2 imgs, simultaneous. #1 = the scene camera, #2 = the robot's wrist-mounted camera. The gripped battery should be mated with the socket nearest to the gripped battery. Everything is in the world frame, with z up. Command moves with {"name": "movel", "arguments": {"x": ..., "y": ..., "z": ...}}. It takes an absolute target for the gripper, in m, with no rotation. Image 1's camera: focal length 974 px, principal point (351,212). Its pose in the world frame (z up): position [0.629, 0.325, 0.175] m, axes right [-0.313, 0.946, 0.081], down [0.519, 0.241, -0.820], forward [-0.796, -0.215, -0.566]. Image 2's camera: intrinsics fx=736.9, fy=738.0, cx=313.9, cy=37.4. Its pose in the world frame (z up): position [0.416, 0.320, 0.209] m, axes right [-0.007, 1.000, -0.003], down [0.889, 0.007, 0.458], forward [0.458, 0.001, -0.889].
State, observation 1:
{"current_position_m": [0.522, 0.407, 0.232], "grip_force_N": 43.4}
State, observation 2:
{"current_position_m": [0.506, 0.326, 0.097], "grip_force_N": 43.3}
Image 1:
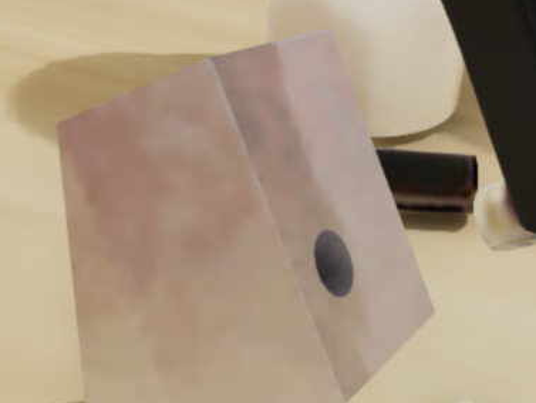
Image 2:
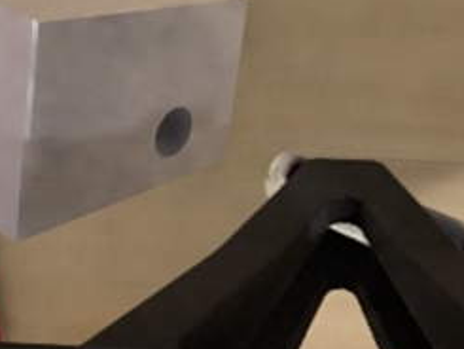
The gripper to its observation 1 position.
{"name": "movel", "arguments": {"x": 0.522, "y": 0.407, "z": 0.232}}
